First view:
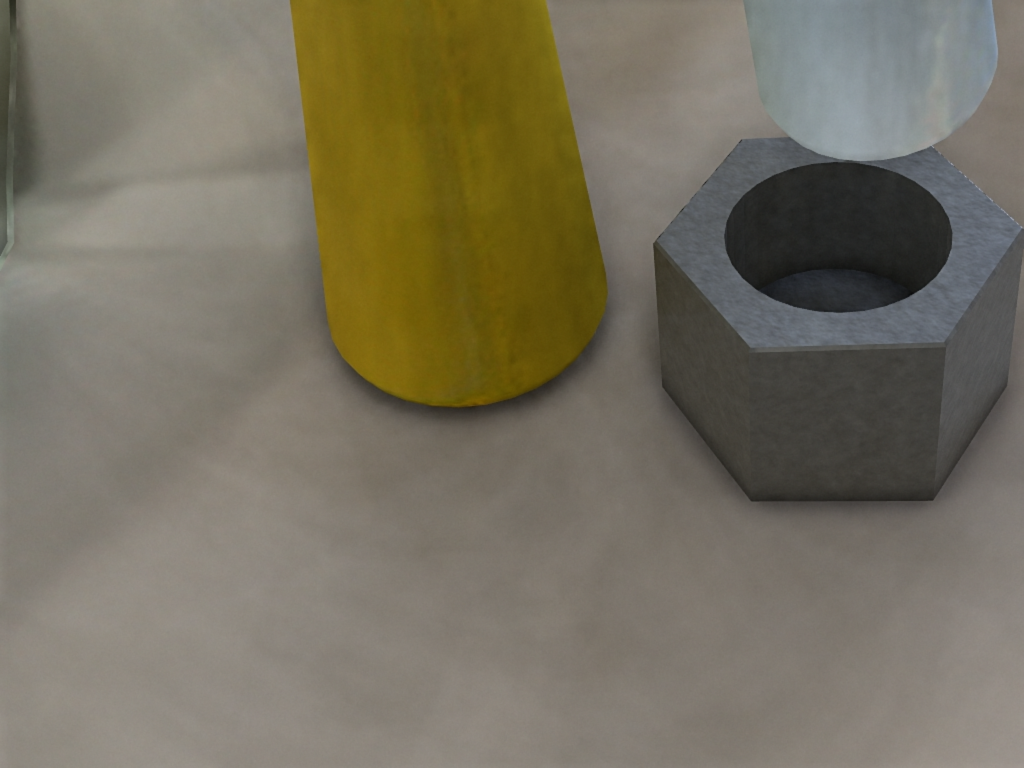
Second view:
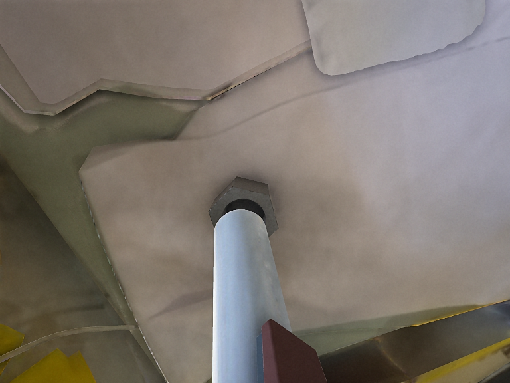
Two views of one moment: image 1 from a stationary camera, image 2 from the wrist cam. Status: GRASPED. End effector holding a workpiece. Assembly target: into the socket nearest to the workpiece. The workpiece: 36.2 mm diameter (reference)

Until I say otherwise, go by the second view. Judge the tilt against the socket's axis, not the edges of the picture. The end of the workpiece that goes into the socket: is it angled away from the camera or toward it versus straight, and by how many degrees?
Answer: Toward the camera, 5°
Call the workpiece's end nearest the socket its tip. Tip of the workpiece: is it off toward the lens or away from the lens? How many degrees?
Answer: Toward the lens, 5°
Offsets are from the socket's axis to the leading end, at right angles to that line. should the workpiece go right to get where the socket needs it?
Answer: yes
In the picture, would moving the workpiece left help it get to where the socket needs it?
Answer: No
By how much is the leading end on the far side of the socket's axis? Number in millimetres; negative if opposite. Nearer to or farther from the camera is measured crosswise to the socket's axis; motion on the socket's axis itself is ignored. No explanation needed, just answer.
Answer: -5.5
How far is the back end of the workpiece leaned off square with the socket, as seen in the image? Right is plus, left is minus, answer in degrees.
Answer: 9°
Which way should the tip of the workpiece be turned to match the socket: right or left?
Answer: Right
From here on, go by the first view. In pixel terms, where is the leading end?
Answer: (878, 82)
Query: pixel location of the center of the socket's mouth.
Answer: (837, 234)
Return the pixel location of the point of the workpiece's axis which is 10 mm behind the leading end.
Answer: (871, 34)
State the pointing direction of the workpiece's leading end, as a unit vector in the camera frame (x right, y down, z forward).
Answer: [0.25, 0.61, 0.75]
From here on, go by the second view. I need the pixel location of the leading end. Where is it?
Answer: (240, 230)
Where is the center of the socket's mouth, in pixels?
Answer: (243, 220)
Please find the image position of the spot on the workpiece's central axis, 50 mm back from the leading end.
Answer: (246, 281)
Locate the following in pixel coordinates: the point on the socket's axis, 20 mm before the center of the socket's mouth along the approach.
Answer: (241, 230)
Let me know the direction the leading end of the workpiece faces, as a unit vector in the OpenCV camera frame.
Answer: [-0.12, -0.38, 0.92]
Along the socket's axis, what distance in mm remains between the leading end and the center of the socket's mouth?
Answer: 32.3 mm
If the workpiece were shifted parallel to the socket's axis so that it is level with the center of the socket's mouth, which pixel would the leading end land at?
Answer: (243, 213)
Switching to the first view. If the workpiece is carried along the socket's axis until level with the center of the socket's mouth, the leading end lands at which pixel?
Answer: (871, 238)
